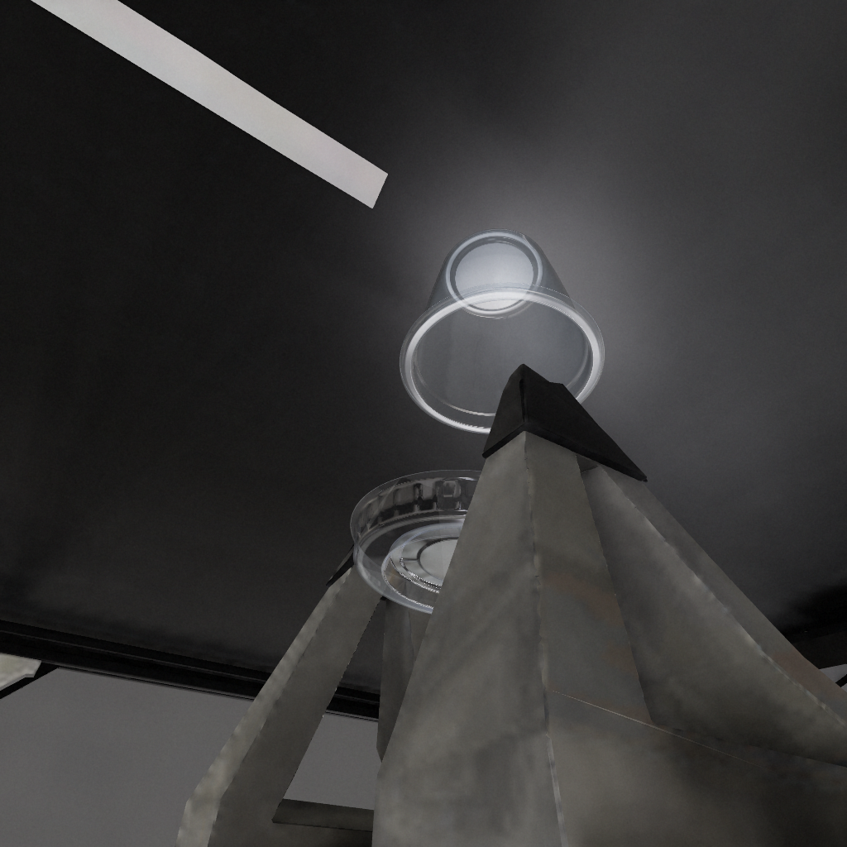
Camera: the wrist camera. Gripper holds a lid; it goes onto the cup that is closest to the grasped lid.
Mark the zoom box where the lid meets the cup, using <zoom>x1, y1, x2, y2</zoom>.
<zoom>270, 260, 780, 770</zoom>
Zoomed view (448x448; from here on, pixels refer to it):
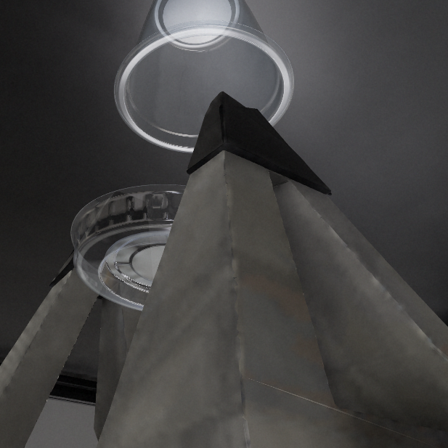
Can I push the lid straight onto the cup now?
No. Swing the lid's back end 3° right and 2° away from the camera, pivoting on its leading end. Move the lid 8 mm right and 15 mm towards the camera. Then slide it straight on.
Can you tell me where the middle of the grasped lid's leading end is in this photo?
(173, 247)
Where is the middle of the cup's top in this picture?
(202, 99)
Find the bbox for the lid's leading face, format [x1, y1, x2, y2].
[70, 184, 281, 292]
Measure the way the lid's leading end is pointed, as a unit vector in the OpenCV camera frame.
[0.10, -0.74, 0.66]
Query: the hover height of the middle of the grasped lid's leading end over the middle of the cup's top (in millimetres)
32
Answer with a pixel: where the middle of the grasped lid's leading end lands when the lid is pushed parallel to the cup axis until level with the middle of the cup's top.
(172, 139)
